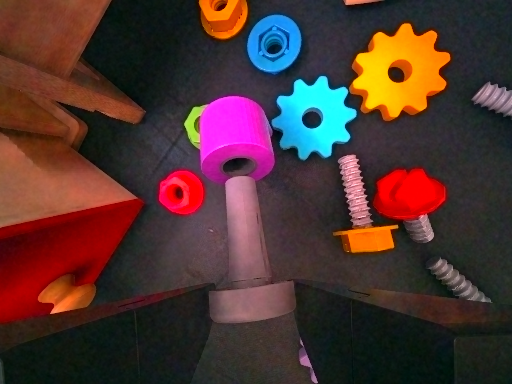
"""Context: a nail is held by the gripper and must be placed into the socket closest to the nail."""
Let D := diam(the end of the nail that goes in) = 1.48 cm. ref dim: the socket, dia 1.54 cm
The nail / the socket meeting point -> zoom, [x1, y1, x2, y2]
[140, 90, 360, 310]
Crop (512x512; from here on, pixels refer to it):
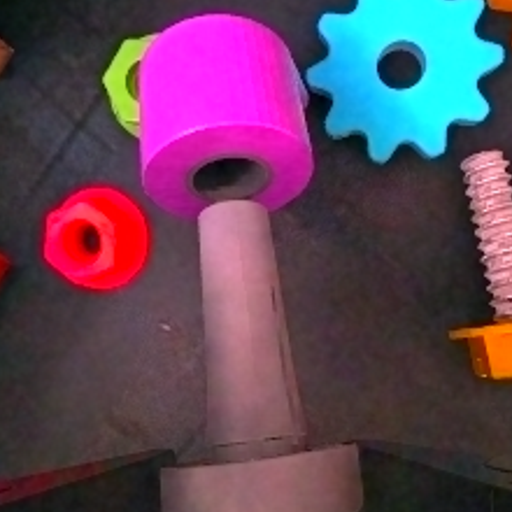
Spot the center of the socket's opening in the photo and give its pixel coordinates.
(230, 179)
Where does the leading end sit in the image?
(233, 214)
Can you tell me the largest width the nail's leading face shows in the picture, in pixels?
69
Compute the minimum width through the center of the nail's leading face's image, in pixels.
29
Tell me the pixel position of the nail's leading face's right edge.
(267, 210)
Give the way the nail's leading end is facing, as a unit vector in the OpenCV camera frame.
[-0.12, -0.92, 0.37]
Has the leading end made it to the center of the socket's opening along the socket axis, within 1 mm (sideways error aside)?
No
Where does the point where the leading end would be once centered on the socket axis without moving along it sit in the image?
(233, 209)
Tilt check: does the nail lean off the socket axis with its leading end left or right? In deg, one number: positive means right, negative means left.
1
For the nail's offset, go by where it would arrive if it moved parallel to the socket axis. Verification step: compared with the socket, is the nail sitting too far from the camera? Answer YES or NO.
YES
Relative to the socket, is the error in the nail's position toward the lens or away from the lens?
Away from the lens
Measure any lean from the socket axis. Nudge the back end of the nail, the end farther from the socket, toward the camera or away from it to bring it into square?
Toward the camera
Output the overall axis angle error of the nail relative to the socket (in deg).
5
